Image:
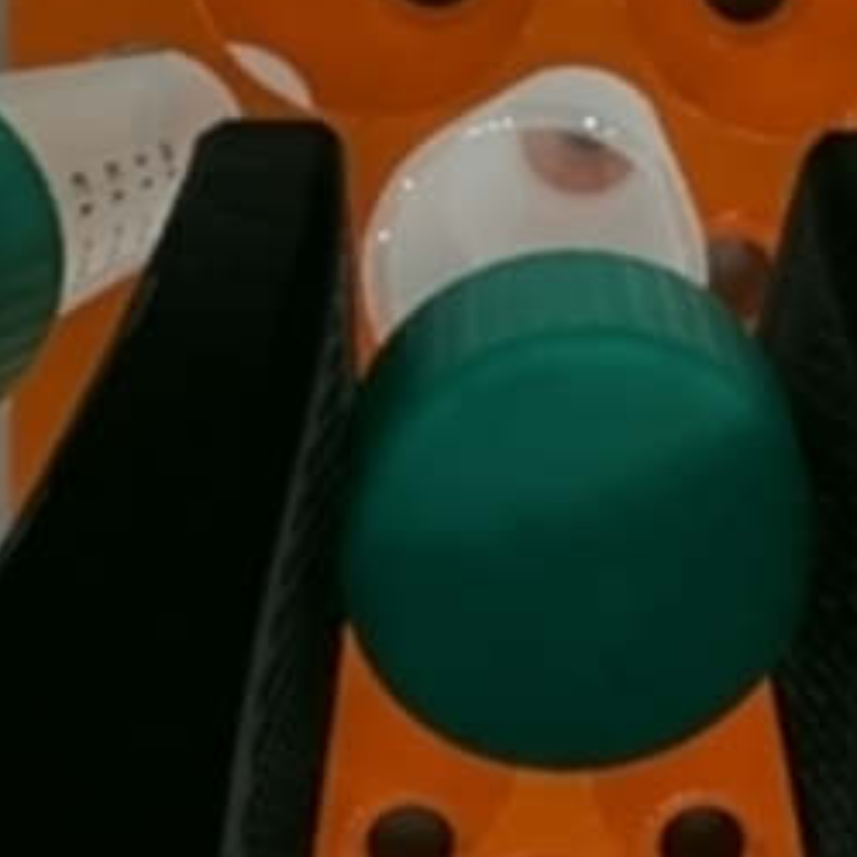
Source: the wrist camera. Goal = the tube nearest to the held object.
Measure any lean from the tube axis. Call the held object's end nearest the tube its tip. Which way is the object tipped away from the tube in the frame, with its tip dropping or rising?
rising

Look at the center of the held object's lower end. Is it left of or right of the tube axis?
Right

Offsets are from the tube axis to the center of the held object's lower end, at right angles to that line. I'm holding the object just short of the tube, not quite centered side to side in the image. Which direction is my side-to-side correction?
Leftward.

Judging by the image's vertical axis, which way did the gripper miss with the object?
Down

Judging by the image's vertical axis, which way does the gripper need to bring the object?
Up

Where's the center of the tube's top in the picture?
(536, 274)

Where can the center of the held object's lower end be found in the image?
(570, 462)

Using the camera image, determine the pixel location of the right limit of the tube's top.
(708, 271)

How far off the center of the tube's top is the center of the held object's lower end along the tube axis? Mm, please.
Unclear from nearly end-on: roughly 0 to 9 mm. A look from the side would settle it.

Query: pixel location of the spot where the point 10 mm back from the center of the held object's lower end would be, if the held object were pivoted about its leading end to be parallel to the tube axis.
(562, 532)

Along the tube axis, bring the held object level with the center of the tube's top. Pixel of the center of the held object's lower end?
(571, 453)

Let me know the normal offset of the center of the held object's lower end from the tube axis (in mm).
9.1 mm
